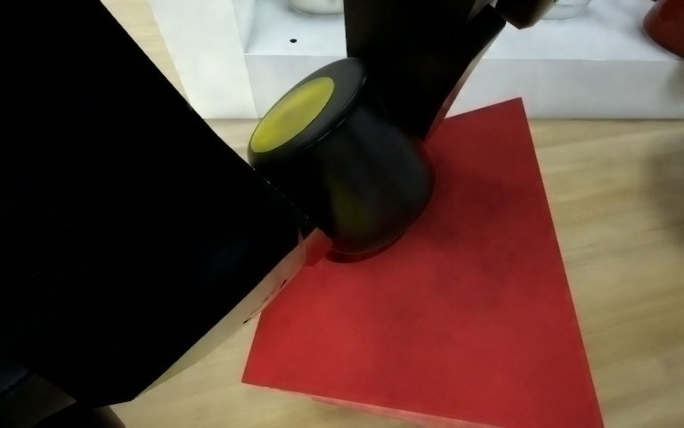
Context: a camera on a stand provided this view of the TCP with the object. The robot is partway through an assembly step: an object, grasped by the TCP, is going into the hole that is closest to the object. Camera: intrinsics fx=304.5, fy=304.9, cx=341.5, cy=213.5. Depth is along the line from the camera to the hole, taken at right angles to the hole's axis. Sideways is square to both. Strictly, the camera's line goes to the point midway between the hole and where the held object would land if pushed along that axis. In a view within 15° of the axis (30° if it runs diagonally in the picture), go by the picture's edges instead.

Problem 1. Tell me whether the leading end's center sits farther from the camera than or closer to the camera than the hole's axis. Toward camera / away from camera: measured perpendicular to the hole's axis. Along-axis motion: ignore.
Closer
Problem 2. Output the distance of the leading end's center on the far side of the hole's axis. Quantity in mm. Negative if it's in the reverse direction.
-8
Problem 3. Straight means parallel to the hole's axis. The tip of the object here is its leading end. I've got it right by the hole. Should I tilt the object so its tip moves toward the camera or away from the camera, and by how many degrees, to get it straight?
Tip away from the camera, 6°
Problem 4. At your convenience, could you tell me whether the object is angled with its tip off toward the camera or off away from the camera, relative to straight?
Toward
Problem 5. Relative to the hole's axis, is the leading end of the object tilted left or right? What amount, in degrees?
Right, 2°
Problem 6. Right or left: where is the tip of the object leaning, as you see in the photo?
right
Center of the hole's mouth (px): (358, 204)
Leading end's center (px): (370, 194)
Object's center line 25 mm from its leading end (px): (305, 112)
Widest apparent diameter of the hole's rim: 129 px
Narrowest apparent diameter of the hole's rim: 91 px
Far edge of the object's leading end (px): (347, 166)
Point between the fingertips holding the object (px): (341, 170)
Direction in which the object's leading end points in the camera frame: [0.54, 0.57, 0.62]
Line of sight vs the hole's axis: 45°
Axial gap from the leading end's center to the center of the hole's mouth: 8 mm
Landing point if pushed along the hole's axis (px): (383, 213)
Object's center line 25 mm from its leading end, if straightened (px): (312, 113)
